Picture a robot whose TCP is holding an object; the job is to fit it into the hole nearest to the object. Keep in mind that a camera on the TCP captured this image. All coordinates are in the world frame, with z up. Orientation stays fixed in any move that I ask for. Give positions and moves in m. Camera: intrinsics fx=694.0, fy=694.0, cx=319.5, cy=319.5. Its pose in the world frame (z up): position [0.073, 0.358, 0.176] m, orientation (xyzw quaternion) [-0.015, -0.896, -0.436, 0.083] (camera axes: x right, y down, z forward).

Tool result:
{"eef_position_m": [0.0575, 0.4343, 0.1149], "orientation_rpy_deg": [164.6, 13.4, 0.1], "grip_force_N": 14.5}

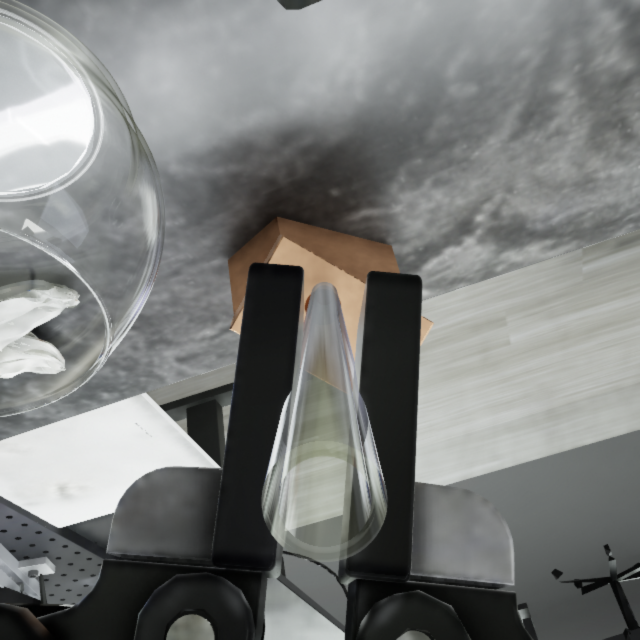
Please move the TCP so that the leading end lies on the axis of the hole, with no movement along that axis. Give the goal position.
[0.0583, 0.4376, 0.1181]

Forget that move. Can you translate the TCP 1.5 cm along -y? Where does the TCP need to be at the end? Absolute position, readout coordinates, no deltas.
[0.0575, 0.4193, 0.1149]
